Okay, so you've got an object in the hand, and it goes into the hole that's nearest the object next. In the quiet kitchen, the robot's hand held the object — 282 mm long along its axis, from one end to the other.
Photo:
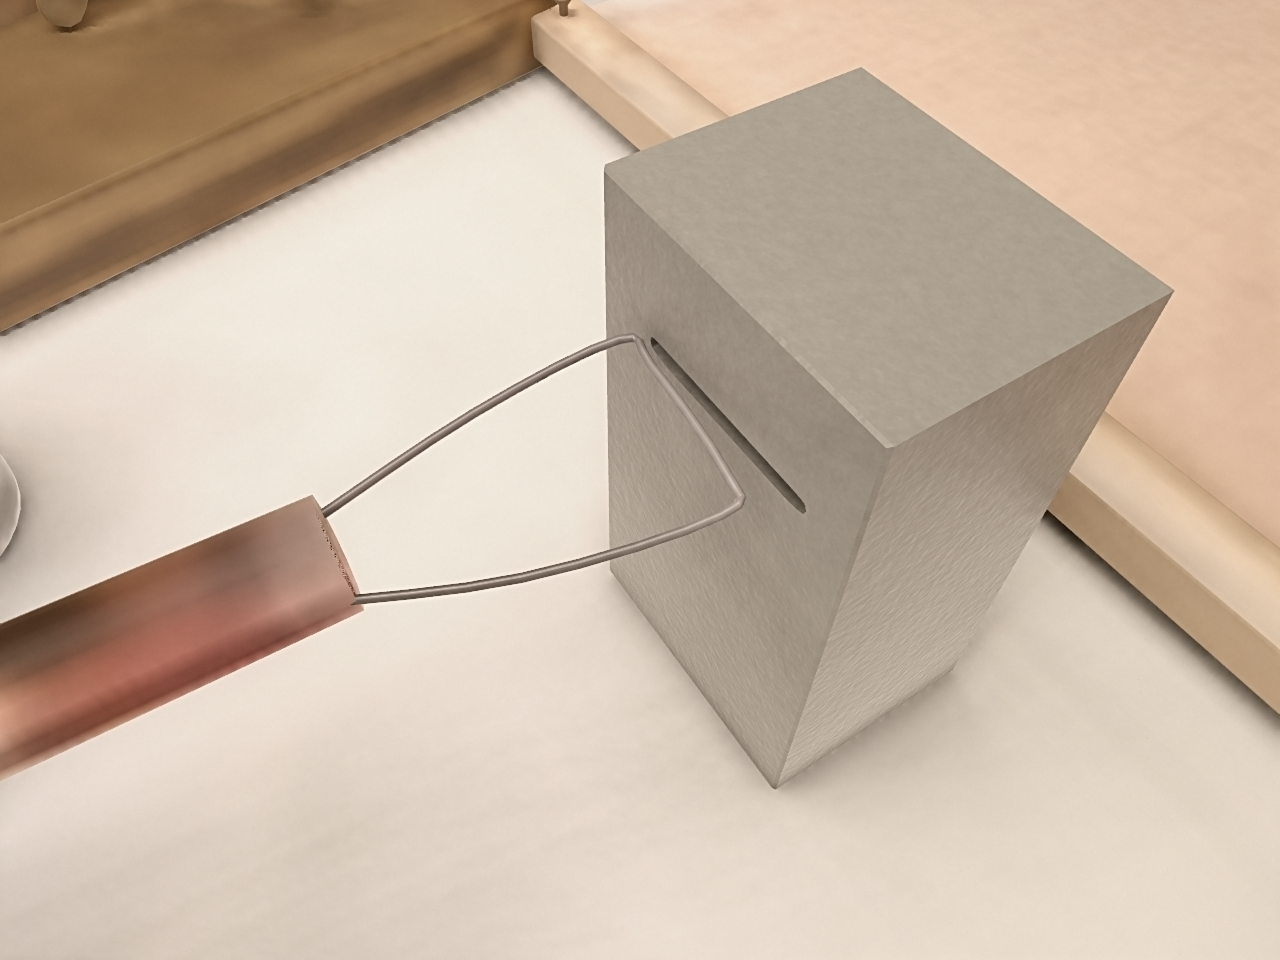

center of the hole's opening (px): (722, 421)
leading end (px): (692, 408)
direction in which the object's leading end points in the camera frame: [0.89, -0.41, 0.21]
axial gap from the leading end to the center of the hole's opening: 0.0027 m
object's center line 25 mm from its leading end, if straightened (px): (539, 484)
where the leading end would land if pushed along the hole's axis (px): (708, 401)
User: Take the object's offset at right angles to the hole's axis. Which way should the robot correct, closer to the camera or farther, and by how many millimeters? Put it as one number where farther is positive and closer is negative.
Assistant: -1.3 mm
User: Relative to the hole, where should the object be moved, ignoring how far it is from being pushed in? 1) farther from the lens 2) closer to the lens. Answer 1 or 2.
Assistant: 2
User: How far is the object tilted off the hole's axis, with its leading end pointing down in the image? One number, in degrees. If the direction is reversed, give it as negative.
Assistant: 2
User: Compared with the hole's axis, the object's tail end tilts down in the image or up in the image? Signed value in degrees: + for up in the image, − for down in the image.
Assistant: 2
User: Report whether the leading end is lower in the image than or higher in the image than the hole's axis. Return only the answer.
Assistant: higher
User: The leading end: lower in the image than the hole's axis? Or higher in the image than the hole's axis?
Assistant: higher
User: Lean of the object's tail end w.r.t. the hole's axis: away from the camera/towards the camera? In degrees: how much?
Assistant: 8° away
